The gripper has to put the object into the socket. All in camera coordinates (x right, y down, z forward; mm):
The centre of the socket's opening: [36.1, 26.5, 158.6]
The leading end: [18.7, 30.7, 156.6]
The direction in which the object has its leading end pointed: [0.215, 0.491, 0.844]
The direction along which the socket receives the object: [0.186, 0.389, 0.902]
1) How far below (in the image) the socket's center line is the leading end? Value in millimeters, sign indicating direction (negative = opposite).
4.7
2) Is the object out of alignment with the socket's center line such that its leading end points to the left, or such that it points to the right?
Right
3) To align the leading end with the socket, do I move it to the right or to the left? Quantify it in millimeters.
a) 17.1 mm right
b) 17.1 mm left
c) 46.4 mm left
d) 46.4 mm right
a
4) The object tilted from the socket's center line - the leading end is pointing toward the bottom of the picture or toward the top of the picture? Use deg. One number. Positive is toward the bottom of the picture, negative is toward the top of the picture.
7
